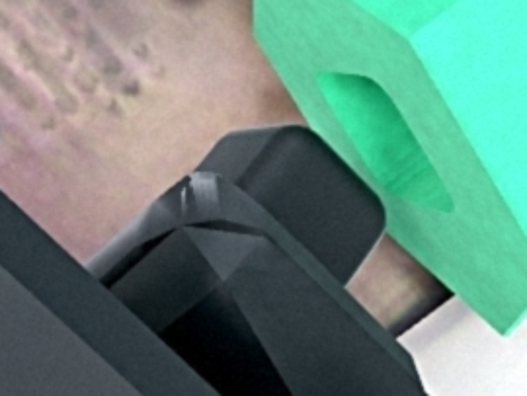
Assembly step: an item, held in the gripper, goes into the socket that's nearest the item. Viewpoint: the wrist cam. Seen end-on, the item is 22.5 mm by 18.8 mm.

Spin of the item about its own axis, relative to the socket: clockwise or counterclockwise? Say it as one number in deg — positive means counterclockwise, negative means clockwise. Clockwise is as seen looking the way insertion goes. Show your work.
Across its leading end, its midline runs from [269, 117] to [358, 209]
Matched to the socket, that would run from [269, 117] to [359, 209]
So it's rolled about 0°
Answer: 0

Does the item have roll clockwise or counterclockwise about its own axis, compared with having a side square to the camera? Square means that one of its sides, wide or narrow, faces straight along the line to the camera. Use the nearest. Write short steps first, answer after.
Across its leading end, its midline runs from [269, 117] to [358, 209]
Square to the camera, that would run from [261, 122] to [368, 206]
So it's rolled about 21° clockwise
Answer: clockwise

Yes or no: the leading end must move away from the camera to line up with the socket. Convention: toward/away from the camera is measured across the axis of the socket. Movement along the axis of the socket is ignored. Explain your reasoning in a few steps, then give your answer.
Leading end at [314, 164], socket at [381, 139]
Gap along the axis ≈ 7.3 mm
Pushed straight in, it lands at [360, 130]
Its miss has a component of 11.7 px away from the camera
Scale that way ≈ 2.2 px/mm
Offset = 11.7 / 2.2 = 5.3 mm
Answer: no

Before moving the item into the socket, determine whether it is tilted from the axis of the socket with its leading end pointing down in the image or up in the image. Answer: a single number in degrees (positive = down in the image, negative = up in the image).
-15

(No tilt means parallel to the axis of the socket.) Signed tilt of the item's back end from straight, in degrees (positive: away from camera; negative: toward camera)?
-7°
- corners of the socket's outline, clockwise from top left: [307, 69], [378, 77], [464, 218], [384, 193]
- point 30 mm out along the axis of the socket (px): [181, 289]
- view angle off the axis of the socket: 74°
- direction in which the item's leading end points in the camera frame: [0.58, -0.69, 0.44]
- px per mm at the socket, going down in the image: 8.2
